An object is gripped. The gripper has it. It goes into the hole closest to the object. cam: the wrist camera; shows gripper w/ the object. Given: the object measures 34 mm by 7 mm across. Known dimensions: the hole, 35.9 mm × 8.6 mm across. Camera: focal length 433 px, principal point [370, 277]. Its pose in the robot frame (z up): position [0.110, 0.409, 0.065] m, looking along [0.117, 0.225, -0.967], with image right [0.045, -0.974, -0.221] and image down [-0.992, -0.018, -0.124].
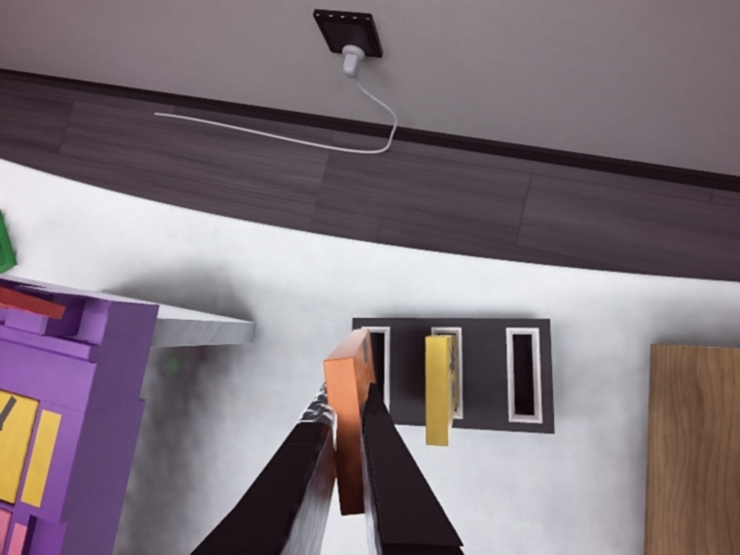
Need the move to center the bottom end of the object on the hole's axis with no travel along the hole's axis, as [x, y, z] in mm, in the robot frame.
[-2.6, 0.6, 0.0]
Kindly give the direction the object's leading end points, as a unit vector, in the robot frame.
[0.07, 0.19, -0.98]
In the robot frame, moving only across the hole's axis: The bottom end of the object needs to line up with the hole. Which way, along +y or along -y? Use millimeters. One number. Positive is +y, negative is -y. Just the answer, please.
0.6
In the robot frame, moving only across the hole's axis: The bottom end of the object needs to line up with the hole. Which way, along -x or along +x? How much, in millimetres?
-x, 2.6 mm
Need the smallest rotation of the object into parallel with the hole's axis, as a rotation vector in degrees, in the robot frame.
[-11, 4, 0]
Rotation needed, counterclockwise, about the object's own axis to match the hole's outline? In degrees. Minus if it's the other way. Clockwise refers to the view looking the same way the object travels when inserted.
-7.3
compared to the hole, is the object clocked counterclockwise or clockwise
counterclockwise
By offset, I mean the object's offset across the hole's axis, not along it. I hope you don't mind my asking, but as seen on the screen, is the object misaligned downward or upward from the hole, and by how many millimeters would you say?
Upward, 2.6 mm
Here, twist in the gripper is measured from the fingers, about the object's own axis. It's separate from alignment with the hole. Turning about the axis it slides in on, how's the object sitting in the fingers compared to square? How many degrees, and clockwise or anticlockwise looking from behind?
7.9 degrees anticlockwise
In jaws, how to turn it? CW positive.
+7.9°
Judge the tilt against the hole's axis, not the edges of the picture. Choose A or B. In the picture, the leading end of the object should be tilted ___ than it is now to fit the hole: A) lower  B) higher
A
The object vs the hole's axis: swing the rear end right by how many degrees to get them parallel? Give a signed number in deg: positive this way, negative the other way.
-10.8
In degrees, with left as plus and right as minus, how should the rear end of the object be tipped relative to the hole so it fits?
+10.8°
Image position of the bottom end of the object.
[365, 368]
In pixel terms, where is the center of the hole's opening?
[375, 369]
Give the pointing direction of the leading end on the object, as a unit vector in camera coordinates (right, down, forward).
[0.03, 0.05, 1.00]
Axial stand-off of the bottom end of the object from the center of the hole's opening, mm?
Hard to tell from nearly end-on: probably 9 to 31 mm. A side view would settle it.
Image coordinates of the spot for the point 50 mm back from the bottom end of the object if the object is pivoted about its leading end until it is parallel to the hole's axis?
[329, 380]
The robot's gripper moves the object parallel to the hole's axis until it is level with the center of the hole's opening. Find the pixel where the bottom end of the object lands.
[376, 364]
